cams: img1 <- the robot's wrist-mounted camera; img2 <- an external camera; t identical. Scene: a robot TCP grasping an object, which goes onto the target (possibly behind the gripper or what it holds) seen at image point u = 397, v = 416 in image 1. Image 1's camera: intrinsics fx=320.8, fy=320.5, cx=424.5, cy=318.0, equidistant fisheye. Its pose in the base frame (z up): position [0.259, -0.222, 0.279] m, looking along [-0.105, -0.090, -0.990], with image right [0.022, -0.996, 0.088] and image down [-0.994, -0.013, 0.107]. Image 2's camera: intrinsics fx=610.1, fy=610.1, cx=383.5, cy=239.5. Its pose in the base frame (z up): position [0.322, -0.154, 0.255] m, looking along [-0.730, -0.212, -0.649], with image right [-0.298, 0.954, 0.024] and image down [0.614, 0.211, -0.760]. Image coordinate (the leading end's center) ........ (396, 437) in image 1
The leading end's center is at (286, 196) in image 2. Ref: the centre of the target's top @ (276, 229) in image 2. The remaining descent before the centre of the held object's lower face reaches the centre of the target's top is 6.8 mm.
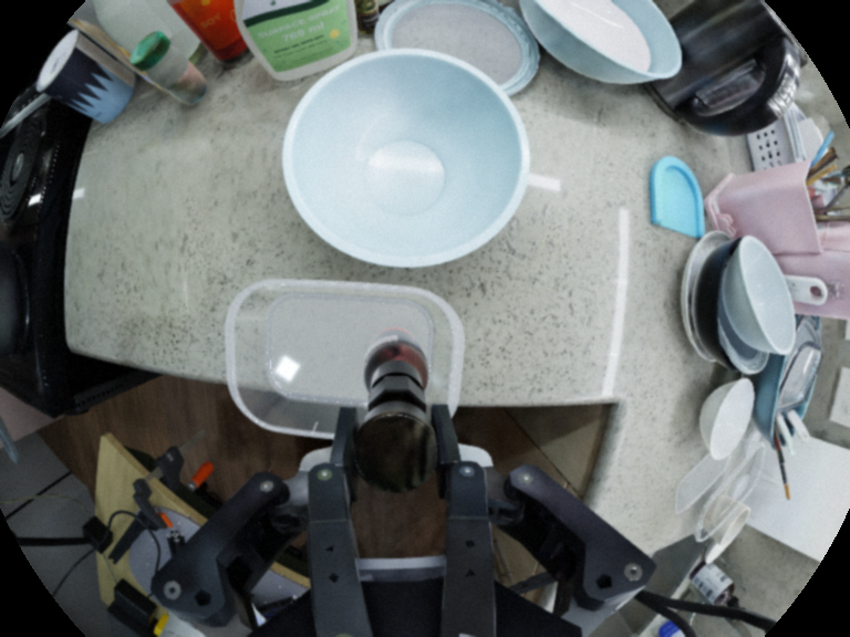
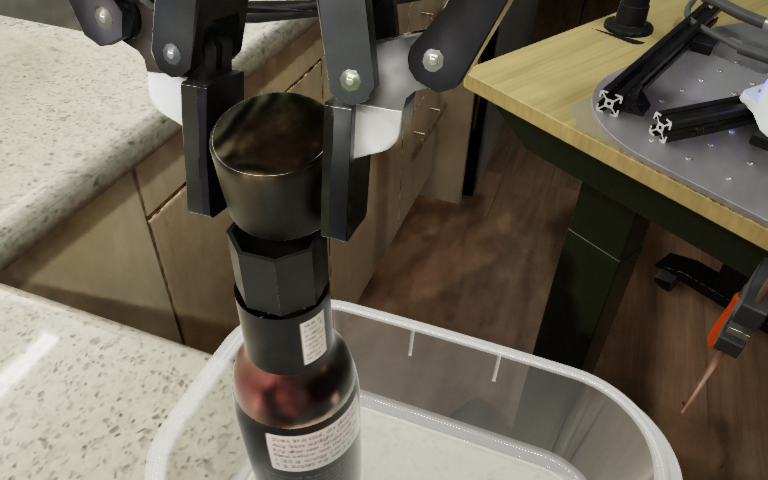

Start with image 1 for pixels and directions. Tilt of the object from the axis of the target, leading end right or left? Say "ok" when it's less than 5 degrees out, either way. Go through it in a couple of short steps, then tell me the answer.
Leading end at (396, 437)
20 mm back along its center line: (395, 450)
If it were straight, that would be at (396, 459)
The difference has a component of 0.7 px left
At about 2.53 px/mm, that's 0.7 / 2.53 = 0.3 mm
Its back end leans asin(0.3 / 20) = 1° that way, so its leading end points right
So: ok

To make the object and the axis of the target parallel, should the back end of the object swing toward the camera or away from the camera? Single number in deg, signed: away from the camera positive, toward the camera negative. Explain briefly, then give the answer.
If it were straight, the object would be seen about 27° from end-on
It's seen about 16° from end-on
Its back end leans 27 - 16 = 11° toward the camera, so its leading end points away from the camera
So: 11

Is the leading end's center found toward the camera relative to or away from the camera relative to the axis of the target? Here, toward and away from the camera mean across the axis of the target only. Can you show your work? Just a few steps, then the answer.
Image 1: leading end at (396, 437), target at (397, 416)
Image 2: leading end at (286, 196), target at (276, 229)
Let g be the gap along the axis, d the offset away from image 1's camera, and s the offset to the right in image 1
s ≈ -0.5 mm
In image 1 it looks 9.7 mm out along the axis: 0.4 g + 0.92 d = 9.7
In image 2 it looks 9.3 mm out along the axis: 0.78 g + 0.55 d + 0.3 s = 9.3
Solving: g = 6.8 mm, d = 7.6 mm
So: away

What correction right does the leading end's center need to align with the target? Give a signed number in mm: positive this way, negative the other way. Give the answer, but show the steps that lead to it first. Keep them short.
Leading end at (396, 437), target at (397, 416)
Gap along the axis ≈ 6.8 mm
Pushed straight on, it lands at (396, 430)
Its miss has a component of 1.0 px left
Scale that way ≈ 2.13 px/mm
Offset = 1.0 / 2.13 = 0.5 mm
So: 0.5

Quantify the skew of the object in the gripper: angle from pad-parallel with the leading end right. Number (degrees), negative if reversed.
1

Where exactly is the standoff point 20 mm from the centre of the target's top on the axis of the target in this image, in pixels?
(397, 435)

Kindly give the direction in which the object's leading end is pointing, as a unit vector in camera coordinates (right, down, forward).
[-0.07, 0.09, 0.99]

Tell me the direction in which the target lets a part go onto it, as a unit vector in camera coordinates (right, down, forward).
[-0.09, -0.11, 0.99]

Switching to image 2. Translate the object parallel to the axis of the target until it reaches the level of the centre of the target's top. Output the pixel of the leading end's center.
(288, 214)
